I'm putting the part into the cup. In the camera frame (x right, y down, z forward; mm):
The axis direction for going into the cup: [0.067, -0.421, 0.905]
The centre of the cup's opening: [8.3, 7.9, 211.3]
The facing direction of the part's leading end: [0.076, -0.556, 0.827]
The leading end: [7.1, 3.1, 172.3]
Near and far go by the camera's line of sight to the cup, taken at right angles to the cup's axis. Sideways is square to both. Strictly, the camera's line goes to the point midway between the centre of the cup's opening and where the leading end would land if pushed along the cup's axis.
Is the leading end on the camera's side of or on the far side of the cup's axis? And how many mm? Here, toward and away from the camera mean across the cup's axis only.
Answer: 20.8 mm to the camera's side
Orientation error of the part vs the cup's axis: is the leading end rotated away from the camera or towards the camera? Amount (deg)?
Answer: 9° towards
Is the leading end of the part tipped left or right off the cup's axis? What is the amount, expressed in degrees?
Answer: 0°
